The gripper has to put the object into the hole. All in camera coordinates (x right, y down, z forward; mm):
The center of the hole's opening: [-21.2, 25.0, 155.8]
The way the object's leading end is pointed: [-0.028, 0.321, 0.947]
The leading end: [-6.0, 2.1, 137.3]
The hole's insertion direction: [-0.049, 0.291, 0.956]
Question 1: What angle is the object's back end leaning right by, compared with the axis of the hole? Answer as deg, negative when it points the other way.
-1
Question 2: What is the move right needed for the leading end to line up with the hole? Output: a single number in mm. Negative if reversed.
-14.1
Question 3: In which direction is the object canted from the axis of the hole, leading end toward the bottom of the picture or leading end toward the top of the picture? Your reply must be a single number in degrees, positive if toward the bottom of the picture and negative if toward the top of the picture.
+2
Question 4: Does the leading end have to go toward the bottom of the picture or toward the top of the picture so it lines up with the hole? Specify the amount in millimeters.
16.5 mm down
